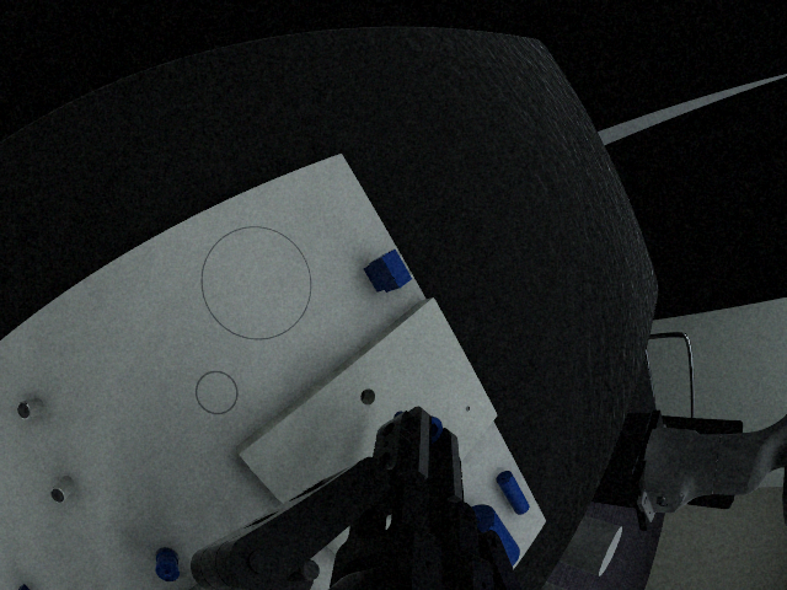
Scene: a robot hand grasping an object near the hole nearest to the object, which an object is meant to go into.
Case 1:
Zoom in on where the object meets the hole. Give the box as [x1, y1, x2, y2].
[320, 350, 450, 480]
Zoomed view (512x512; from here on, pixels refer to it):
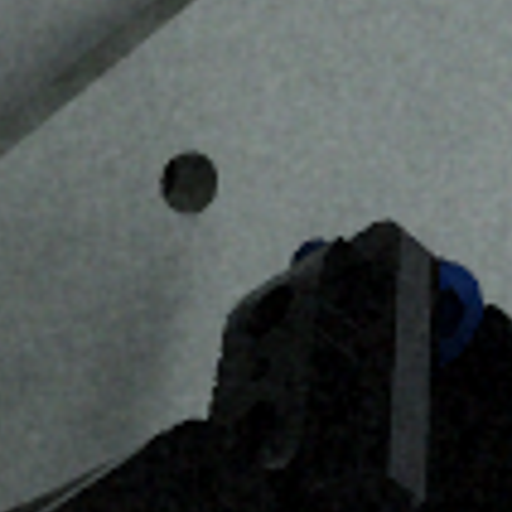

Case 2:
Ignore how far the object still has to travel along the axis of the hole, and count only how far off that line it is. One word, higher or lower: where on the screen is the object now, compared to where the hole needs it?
lower

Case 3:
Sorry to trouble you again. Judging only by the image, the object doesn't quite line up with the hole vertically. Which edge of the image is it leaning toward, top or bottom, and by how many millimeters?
Bottom, 7.9 mm

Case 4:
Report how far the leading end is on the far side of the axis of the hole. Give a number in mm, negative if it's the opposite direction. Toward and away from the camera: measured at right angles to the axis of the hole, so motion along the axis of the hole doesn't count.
+5.9

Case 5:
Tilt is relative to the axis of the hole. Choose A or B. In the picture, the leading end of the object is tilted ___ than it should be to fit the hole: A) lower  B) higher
B

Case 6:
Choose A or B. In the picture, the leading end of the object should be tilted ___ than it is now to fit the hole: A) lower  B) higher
A
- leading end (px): (313, 266)
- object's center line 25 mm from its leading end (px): (432, 312)
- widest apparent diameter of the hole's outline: 62 px
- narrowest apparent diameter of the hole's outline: 54 px
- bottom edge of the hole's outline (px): (184, 213)
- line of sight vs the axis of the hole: 30°
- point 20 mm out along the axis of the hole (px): (267, 195)
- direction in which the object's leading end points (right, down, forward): [-0.52, 0.08, 0.85]
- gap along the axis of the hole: 24.8 mm
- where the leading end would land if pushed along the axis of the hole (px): (214, 244)
